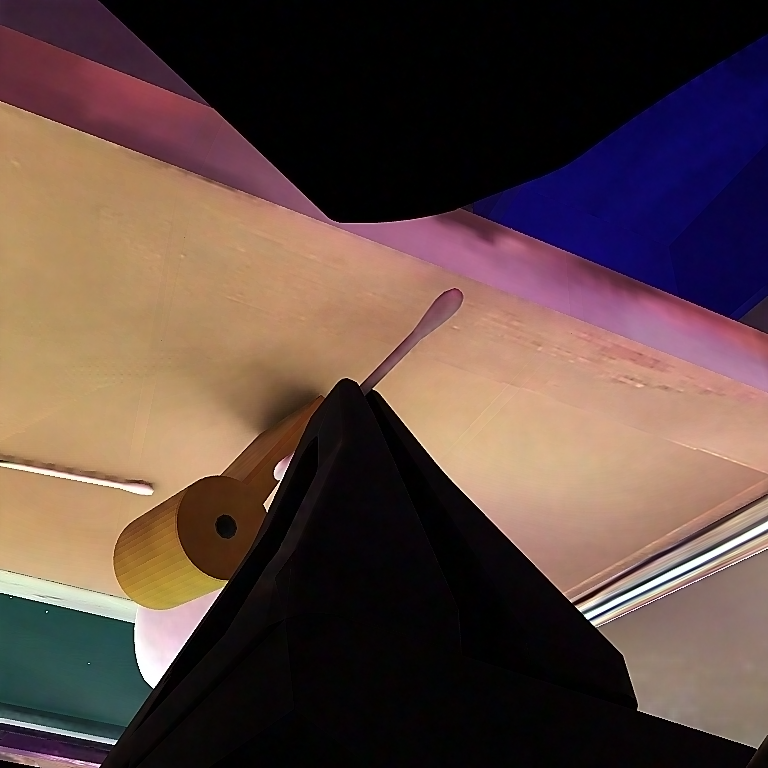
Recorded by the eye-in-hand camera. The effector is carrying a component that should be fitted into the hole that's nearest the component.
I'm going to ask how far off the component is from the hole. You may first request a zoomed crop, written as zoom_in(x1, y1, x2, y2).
zoom_in(180, 440, 320, 580)
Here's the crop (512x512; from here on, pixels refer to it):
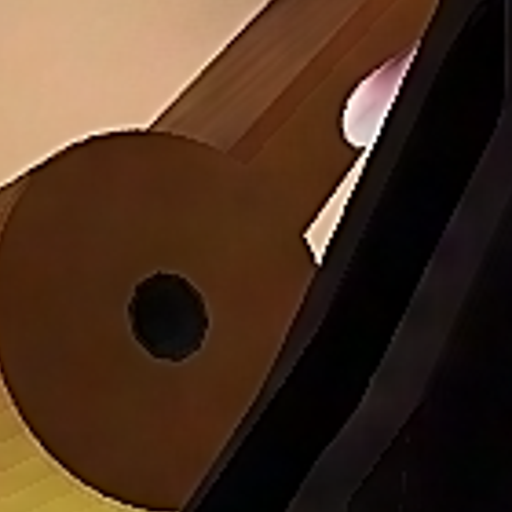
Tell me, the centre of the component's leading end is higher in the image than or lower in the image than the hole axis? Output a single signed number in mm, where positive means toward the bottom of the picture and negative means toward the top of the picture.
-4.8
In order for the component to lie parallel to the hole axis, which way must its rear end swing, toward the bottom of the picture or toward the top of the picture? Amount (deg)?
down, 10°
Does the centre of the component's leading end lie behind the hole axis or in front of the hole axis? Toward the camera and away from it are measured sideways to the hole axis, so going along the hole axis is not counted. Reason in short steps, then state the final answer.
Leading end at (356, 134), hole at (168, 316)
Gap along the axis ≈ 17.6 mm
Pushed straight in, it lands at (214, 213)
Its miss has a component of 88.0 px away from the viewer
Scale that way ≈ 12.22 px/mm
Offset = 88.0 / 12.22 = 7.2 mm
Answer: behind
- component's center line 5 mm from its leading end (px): (390, 100)
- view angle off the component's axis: 38°
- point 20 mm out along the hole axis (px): (333, 231)
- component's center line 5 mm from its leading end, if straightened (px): (400, 110)
